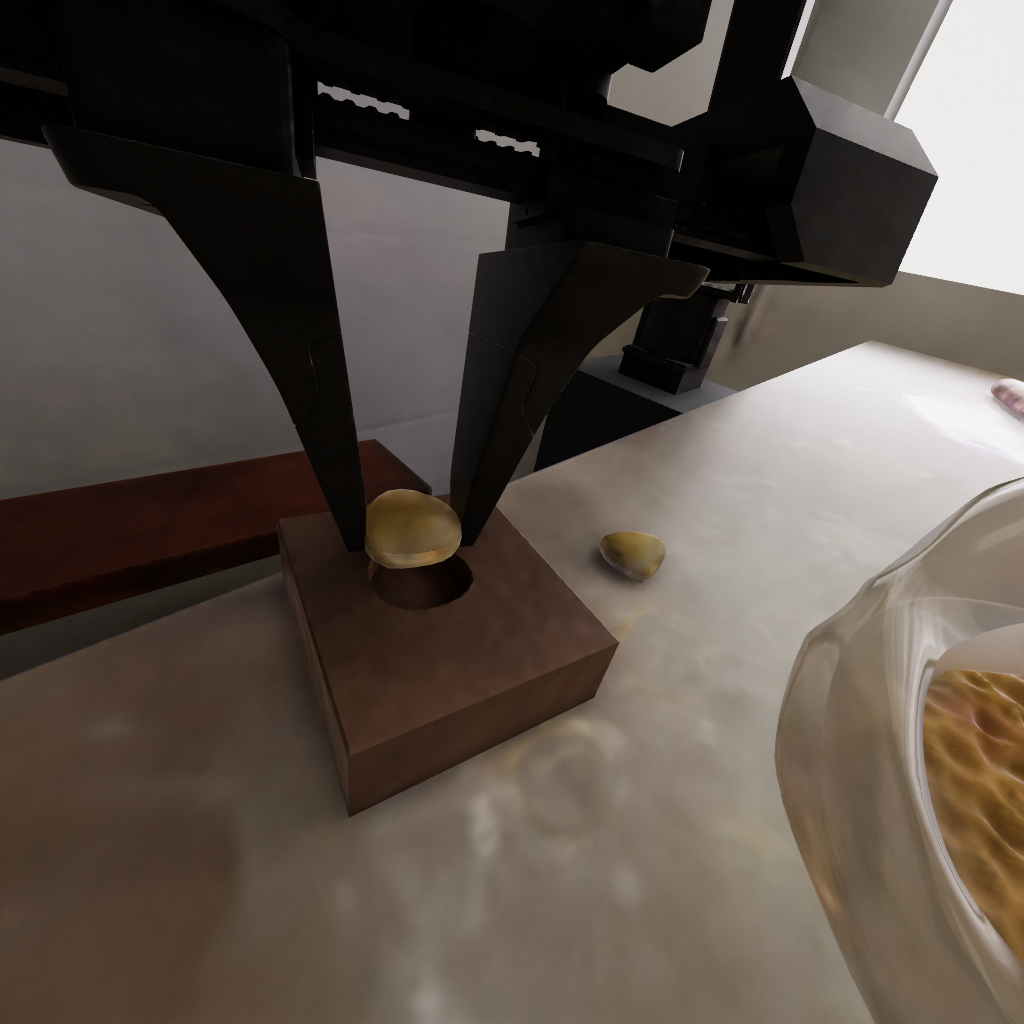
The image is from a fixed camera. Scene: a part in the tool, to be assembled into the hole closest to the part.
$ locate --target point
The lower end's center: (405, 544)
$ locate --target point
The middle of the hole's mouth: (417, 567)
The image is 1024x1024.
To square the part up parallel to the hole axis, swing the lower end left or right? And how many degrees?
2° left
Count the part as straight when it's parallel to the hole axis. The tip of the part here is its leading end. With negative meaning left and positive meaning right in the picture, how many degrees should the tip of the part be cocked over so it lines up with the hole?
-2°
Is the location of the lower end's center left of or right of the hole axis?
Left
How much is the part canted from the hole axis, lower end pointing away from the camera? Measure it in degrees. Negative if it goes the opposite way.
-9
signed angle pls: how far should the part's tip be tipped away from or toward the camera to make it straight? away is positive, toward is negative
+9°
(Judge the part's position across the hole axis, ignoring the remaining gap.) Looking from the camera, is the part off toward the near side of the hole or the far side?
Far side
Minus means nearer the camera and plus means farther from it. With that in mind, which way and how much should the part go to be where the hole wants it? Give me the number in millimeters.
-1 mm
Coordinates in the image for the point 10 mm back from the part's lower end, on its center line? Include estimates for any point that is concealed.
(407, 509)
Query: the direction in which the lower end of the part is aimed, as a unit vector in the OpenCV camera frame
[-0.13, 0.90, 0.42]
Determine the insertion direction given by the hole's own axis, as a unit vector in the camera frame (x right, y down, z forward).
[-0.18, 0.82, 0.54]
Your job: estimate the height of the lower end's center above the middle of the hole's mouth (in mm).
7
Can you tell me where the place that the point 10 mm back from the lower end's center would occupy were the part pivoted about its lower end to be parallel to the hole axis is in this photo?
(408, 512)
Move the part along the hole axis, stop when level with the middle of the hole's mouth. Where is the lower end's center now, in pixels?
(404, 563)
